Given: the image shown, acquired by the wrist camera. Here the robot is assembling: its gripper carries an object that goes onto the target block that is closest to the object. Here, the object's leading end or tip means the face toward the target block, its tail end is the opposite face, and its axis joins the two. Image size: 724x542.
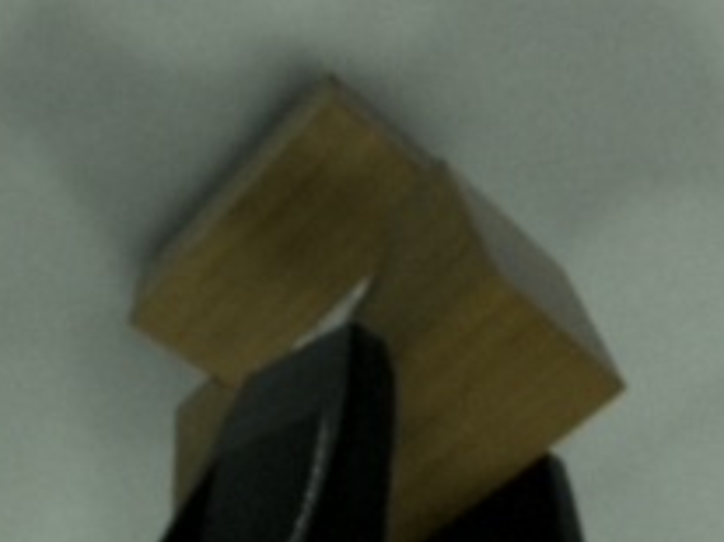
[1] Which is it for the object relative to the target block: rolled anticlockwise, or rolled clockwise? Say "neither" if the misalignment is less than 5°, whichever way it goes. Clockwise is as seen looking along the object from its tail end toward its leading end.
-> neither

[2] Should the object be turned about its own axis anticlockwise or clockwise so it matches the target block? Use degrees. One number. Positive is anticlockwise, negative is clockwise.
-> 1

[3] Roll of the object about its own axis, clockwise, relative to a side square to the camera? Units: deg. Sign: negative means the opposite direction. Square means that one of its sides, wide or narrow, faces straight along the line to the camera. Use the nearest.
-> -35

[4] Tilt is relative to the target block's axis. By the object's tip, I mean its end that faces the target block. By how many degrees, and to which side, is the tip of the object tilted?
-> 4° to the left

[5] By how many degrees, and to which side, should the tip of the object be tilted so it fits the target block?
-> 4° to the right

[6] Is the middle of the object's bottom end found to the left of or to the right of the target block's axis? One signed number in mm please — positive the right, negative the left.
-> 13
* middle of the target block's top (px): [282, 263]
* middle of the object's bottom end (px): [365, 340]
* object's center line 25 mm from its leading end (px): [391, 458]
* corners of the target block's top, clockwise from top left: [334, 96], [456, 199], [240, 399], [123, 323]
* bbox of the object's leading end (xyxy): [173, 155, 565, 483]
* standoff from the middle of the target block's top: 25 mm
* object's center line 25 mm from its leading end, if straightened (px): [379, 454]
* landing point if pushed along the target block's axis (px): [354, 257]
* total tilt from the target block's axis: 4°
